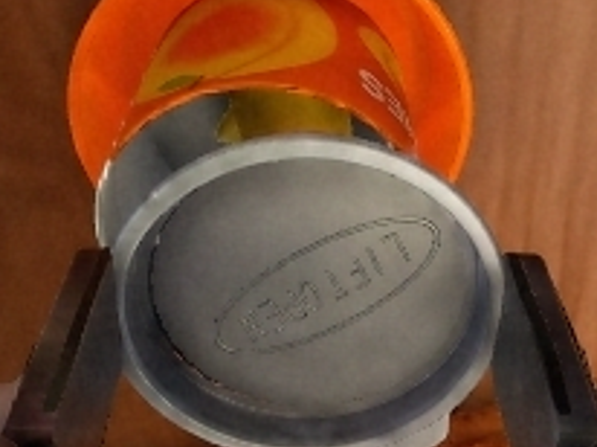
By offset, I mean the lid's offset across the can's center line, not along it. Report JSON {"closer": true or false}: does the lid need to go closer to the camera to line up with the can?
{"closer": false}
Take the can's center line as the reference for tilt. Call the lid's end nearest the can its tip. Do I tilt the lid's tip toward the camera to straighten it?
Yes.
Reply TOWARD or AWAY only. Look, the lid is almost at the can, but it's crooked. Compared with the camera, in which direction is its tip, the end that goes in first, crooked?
AWAY
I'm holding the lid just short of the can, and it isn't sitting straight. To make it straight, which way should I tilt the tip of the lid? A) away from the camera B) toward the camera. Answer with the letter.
B
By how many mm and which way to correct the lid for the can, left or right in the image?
8.7 mm left
